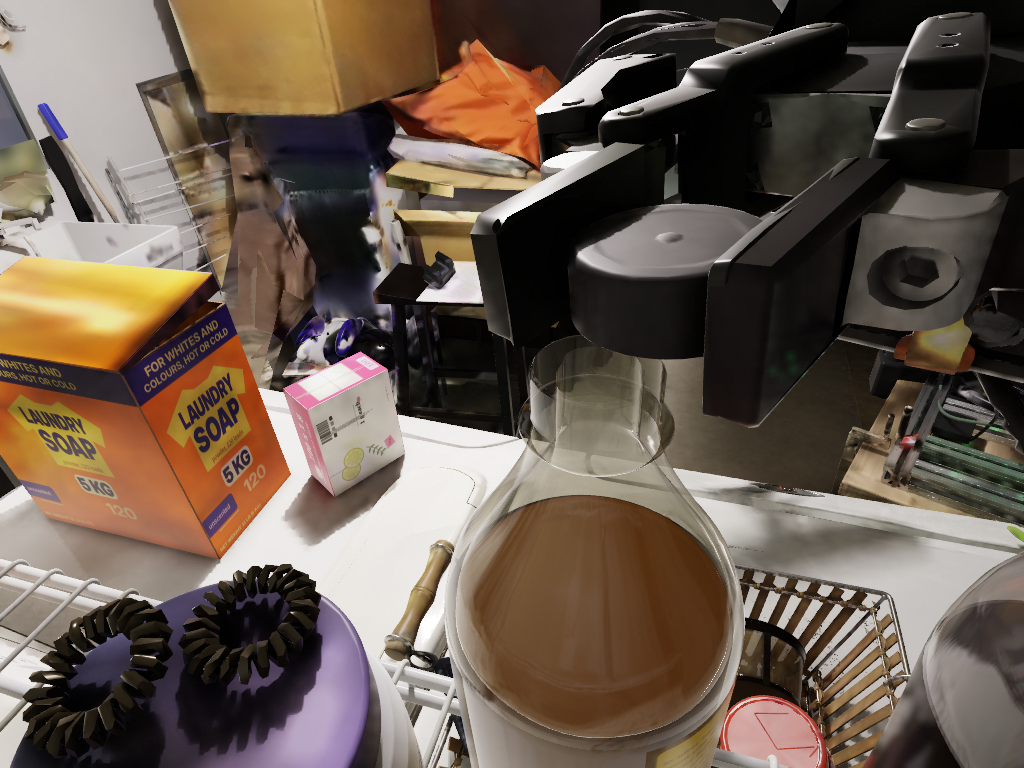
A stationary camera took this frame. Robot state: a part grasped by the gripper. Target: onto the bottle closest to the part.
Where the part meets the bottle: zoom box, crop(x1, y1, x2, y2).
crop(390, 110, 910, 630)
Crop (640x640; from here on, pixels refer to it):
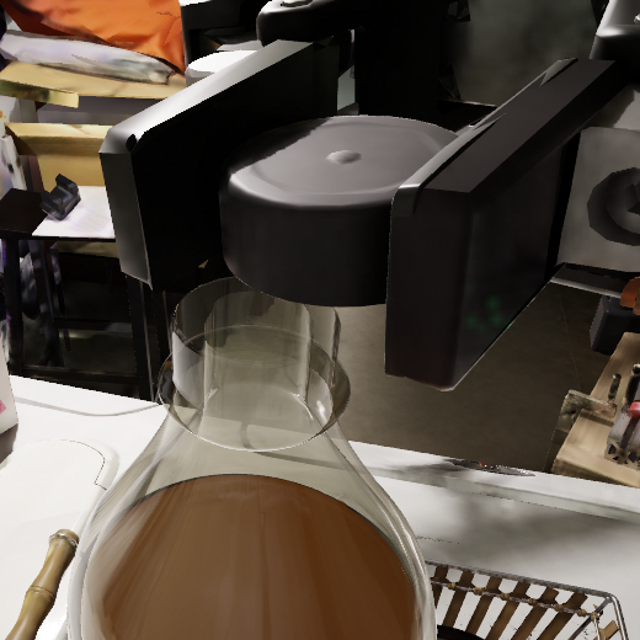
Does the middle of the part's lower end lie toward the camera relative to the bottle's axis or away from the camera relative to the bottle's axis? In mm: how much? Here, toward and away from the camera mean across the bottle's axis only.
Toward, 4 mm
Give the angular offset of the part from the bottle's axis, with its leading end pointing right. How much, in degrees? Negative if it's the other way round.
4.2
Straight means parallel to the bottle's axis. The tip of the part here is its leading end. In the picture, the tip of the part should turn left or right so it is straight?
left
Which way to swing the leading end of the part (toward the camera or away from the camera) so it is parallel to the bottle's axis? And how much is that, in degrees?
Toward, 1.2°
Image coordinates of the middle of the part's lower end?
[342, 243]
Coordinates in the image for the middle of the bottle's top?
[254, 313]
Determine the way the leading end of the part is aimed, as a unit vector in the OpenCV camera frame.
[0.14, 0.82, 0.56]
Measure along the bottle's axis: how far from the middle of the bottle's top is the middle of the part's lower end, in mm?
14 mm
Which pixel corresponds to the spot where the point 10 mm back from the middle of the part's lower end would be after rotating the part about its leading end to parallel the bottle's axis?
[350, 167]
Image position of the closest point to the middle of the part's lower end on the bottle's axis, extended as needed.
[256, 225]
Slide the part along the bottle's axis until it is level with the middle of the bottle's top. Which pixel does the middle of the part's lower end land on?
[333, 335]
